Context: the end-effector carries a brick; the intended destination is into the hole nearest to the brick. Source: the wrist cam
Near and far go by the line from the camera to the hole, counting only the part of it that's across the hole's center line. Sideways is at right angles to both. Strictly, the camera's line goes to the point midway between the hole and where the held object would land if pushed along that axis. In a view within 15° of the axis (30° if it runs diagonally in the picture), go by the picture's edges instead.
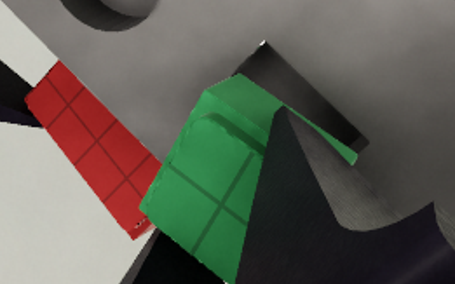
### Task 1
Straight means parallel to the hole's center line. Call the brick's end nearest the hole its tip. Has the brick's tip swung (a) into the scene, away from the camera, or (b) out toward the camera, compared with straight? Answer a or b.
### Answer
a
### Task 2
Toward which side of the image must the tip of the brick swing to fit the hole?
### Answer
Left
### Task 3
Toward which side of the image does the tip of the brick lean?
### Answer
Right
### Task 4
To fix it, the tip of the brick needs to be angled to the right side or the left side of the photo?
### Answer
It needs to be angled to the left side.
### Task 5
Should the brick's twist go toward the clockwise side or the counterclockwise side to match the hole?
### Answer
clockwise
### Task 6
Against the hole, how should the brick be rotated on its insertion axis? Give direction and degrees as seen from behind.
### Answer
Clockwise 13.7°
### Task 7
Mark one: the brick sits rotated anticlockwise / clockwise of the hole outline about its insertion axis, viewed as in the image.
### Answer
anticlockwise
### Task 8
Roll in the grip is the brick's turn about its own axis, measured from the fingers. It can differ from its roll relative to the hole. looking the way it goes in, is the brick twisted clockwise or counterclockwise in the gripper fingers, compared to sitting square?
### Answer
counterclockwise
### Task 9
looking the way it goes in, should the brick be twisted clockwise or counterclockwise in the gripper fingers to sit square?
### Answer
clockwise
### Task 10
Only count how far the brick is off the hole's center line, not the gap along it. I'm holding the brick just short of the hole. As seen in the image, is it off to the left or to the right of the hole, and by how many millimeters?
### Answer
To the right, 3.0 mm
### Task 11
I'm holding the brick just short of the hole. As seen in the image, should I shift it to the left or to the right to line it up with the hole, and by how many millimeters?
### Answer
To the left, 3.0 mm
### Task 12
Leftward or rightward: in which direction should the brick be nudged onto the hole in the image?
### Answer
Leftward
